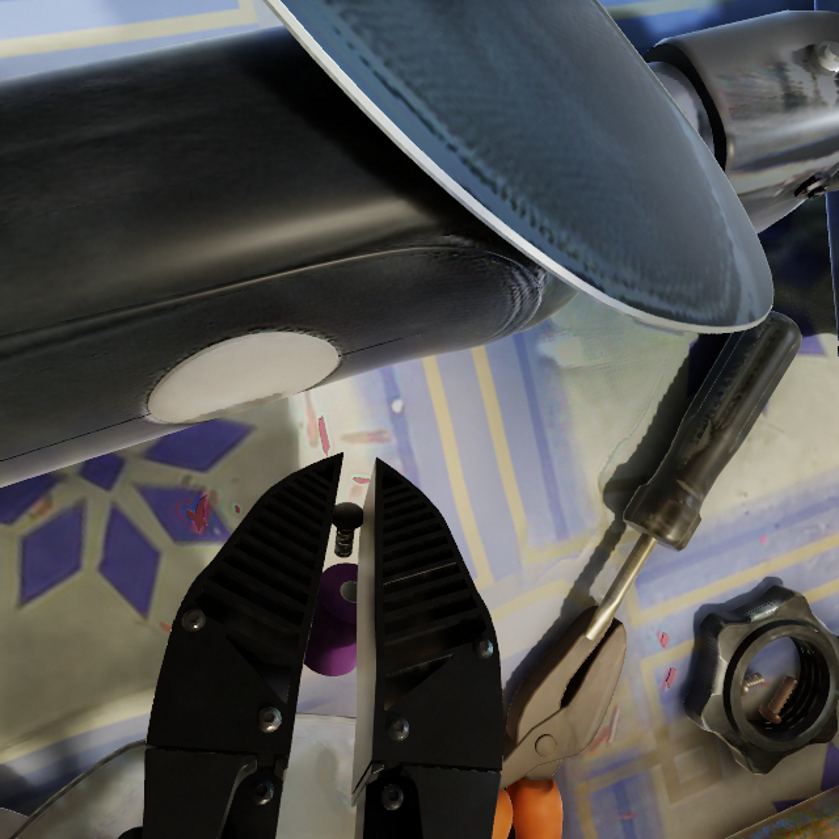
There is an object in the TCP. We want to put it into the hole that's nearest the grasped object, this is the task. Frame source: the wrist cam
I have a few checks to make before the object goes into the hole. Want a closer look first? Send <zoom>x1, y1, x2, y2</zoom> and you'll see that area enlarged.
<zoom>250, 480, 400, 630</zoom>
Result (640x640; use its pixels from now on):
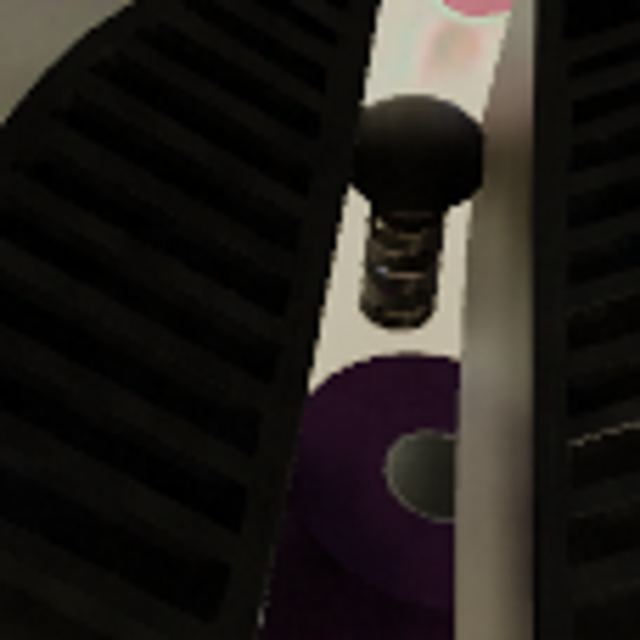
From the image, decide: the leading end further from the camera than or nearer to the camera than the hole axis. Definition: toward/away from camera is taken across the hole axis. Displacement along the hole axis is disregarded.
further
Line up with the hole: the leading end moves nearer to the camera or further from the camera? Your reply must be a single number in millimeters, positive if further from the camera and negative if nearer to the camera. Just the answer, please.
-2
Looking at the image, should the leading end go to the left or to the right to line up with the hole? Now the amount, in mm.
6 mm right
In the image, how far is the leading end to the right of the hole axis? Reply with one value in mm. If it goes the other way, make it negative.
-6
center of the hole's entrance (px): (439, 475)
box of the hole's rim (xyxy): [389, 435, 488, 517]
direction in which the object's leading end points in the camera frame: [-0.14, 0.81, 0.57]
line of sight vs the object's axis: 43°
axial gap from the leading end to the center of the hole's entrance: 8 mm
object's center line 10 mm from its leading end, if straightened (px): (442, 212)
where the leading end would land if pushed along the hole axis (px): (357, 415)
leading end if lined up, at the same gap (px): (479, 387)
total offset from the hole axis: 6 mm
